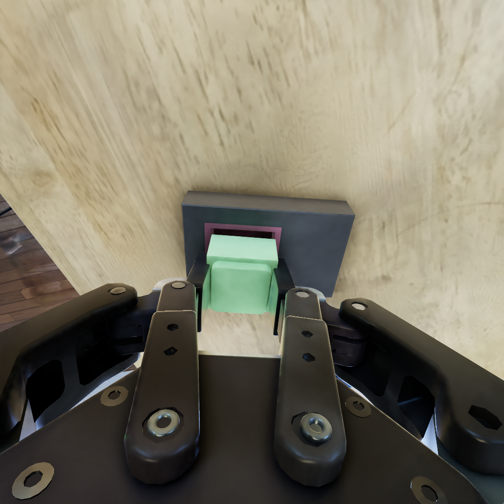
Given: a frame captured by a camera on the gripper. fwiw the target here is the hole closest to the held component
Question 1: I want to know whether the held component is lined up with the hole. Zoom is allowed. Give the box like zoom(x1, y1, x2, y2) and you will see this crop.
zoom(210, 220, 320, 330)
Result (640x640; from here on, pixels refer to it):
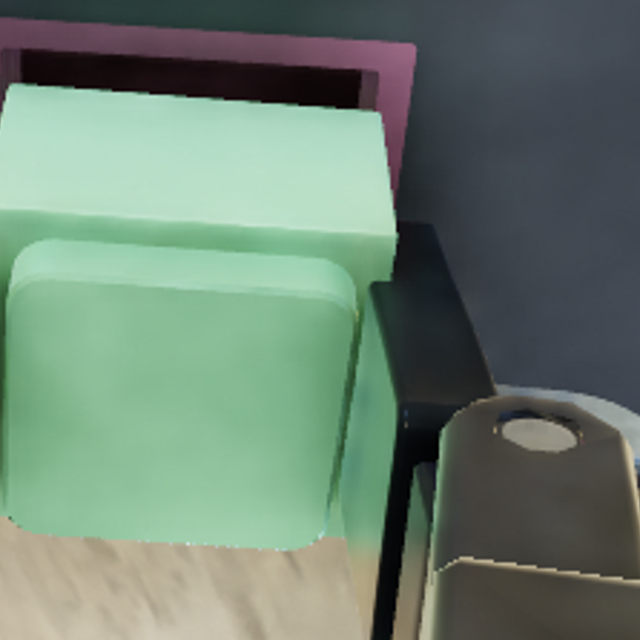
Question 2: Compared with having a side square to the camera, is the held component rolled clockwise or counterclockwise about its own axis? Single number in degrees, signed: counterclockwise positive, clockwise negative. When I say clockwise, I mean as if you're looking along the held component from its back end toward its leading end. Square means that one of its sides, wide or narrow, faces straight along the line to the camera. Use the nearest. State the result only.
-1.5
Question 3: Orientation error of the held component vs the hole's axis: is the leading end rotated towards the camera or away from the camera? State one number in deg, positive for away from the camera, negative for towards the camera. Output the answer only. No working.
0.9
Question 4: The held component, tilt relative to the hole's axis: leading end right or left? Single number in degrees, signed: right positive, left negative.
-0.5
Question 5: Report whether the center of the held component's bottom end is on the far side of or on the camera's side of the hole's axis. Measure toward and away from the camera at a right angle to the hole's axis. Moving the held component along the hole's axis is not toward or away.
Far side
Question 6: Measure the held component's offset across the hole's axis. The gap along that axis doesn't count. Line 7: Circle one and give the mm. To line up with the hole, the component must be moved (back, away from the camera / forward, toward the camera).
Forward, toward the camera, 1.7 mm
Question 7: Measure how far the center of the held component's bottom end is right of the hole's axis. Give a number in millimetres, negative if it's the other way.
0.3
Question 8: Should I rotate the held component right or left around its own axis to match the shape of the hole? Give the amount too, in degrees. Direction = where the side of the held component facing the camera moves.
1.2 deg left
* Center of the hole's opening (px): (182, 215)
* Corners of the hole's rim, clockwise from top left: (0, 47), (380, 70), (343, 364), (4, 344)
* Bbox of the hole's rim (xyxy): [0, 47, 380, 364]
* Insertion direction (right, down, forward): [0.01, -0.55, 0.84]
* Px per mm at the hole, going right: 11.1
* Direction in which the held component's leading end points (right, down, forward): [0.00, -0.54, 0.84]
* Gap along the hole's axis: 2.9 mm
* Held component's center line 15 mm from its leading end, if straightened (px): (176, 354)
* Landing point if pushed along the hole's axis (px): (184, 230)
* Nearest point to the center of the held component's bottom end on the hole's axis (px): (181, 233)
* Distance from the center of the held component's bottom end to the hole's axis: 1.7 mm
